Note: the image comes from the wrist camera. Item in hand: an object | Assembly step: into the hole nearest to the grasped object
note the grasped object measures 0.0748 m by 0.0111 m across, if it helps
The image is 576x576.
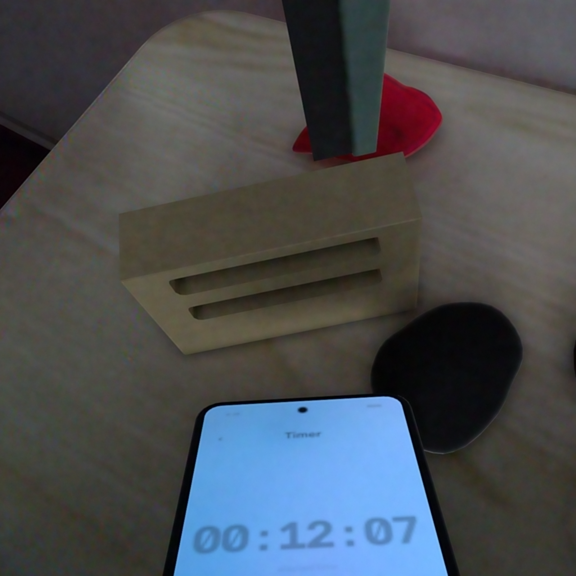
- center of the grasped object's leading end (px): (303, 407)
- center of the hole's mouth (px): (285, 295)
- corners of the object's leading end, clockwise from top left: (209, 400), (395, 390), (395, 413), (212, 423)
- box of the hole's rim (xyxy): [186, 267, 382, 321]
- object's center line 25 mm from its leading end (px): (304, 454)
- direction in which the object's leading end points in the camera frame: [0.00, -0.44, 0.90]
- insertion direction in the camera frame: [-0.14, -0.87, 0.47]
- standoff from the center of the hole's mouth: 0.045 m
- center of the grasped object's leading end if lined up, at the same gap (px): (303, 406)
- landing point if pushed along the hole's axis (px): (285, 296)
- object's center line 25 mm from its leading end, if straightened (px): (314, 477)

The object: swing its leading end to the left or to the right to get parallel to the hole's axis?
left

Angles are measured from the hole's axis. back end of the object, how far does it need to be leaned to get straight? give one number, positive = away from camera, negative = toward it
+36°

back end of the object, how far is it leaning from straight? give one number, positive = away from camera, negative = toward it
-36°

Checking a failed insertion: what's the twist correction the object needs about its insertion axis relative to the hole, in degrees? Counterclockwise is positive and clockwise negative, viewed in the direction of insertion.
8°

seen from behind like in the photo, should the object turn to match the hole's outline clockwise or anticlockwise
anticlockwise
